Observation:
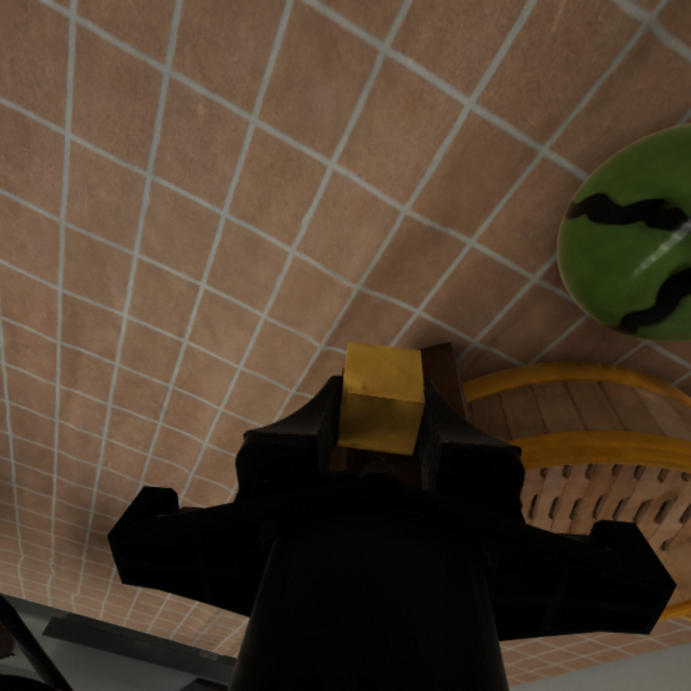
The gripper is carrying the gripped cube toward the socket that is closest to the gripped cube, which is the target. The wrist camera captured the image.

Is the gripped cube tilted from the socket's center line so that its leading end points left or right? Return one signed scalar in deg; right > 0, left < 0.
-24
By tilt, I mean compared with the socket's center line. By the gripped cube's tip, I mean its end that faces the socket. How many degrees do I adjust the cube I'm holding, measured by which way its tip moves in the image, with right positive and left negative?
24°
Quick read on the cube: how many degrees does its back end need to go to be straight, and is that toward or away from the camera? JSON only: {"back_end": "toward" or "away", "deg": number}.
{"back_end": "away", "deg": 10}
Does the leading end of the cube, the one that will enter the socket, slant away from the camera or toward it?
away
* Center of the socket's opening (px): [382, 434]
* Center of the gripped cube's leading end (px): [376, 422]
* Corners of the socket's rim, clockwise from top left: [351, 414], [416, 400], [420, 459], [345, 472]
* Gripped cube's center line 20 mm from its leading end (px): [381, 393]
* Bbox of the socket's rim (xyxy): [345, 400, 420, 472]
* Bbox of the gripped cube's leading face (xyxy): [337, 393, 412, 456]
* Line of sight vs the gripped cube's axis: 42°
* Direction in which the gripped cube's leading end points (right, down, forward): [-0.07, 0.79, 0.61]
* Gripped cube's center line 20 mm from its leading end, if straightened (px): [362, 394]
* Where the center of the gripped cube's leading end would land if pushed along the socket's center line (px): [382, 435]
